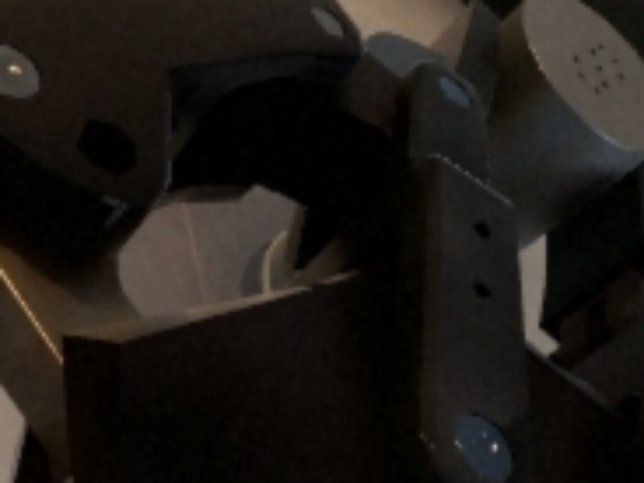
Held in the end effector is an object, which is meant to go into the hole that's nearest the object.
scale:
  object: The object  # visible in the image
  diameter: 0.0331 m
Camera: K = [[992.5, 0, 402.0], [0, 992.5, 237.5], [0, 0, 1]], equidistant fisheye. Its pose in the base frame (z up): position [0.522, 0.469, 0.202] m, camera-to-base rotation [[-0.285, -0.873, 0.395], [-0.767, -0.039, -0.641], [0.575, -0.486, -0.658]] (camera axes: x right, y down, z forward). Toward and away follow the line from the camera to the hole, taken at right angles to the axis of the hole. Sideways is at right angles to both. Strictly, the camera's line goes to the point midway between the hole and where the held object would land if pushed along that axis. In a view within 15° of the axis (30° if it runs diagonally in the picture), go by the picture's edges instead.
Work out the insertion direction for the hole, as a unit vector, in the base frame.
[0.00, 0.00, -1.00]

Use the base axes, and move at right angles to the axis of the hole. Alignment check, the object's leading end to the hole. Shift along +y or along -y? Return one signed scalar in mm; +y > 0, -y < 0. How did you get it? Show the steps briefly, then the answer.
Move down in the image ≈ -0.3 mm, along [-0.85, -0.53, 0.00]
Move farther from the camera ≈ 3.2 mm, along [0.53, -0.85, 0.00]
y: -0.3 × -0.53 + 3.2 × -0.85 = -2.6 mm
So: -2.6

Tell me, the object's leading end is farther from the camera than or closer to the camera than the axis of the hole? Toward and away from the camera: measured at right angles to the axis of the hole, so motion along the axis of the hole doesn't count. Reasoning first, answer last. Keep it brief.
Leading end at (329, 297), hole at (313, 308)
Gap along the axis ≈ 9.5 mm
Pushed straight in, it lands at (306, 316)
Its miss has a component of 10.8 px closer to the camera
Scale that way ≈ 3.43 px/mm
Offset = 10.8 / 3.43 = 3.1 mm
So: Closer

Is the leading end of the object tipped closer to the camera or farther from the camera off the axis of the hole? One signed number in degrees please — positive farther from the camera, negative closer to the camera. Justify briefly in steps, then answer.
If it were straight, the object would be seen about 43° from end-on
It's seen about 44° from end-on
Its tail end leans 44 - 43 = 1° farther from the camera, so its leading end points closer to the camera
So: -1

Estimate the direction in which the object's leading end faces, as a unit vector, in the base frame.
[-0.01, 0.01, -1.00]
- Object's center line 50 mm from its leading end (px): (482, 168)
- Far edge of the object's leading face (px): (370, 262)
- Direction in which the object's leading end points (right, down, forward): [-0.58, 0.49, 0.65]
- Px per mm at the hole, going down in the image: 4.6
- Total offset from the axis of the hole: 3.2 mm
